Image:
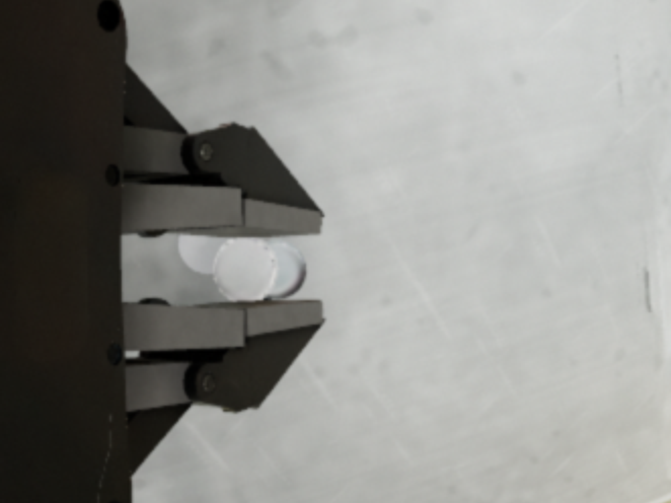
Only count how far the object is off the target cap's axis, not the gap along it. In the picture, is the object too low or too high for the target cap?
It's too high in the picture.
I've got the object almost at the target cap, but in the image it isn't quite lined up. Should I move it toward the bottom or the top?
bottom
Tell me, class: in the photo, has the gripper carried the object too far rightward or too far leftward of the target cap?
It has carried it too far leftward.
